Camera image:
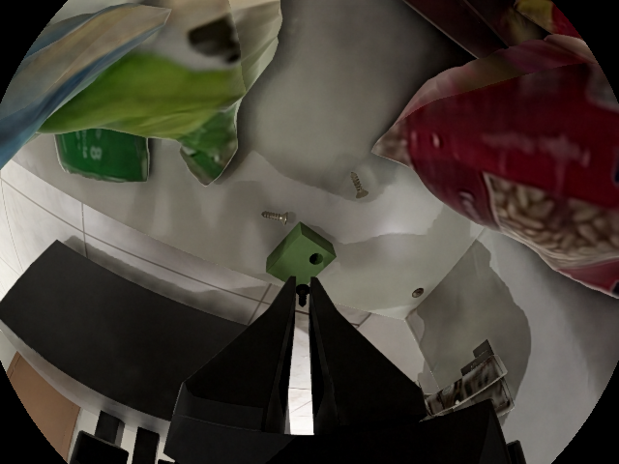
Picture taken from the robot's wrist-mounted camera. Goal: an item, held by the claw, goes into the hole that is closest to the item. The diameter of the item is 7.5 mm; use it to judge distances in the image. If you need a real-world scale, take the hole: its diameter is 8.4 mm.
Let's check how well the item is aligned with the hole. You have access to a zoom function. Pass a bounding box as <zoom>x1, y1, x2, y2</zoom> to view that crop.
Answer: <zoom>240, 240, 340, 340</zoom>
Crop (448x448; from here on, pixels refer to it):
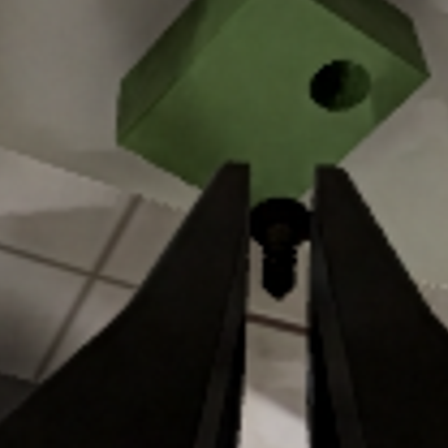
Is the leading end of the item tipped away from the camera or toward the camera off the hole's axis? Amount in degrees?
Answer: 5 deg away
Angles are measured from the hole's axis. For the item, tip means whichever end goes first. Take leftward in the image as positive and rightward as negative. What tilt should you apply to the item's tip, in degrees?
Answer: 5°
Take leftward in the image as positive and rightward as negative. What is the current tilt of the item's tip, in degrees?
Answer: -5°
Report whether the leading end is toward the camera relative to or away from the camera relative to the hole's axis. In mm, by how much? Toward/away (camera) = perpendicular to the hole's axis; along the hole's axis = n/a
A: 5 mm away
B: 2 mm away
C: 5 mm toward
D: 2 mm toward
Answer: D
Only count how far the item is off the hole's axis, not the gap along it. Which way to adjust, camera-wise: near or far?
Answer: Far.
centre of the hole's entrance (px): (340, 86)
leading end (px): (280, 220)
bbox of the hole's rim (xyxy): [308, 60, 371, 111]
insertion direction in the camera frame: [-0.10, -0.51, 0.85]
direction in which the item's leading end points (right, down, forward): [0.00, -0.45, 0.89]
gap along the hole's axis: 25 mm
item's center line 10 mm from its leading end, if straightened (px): (288, 286)
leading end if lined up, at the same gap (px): (368, 218)
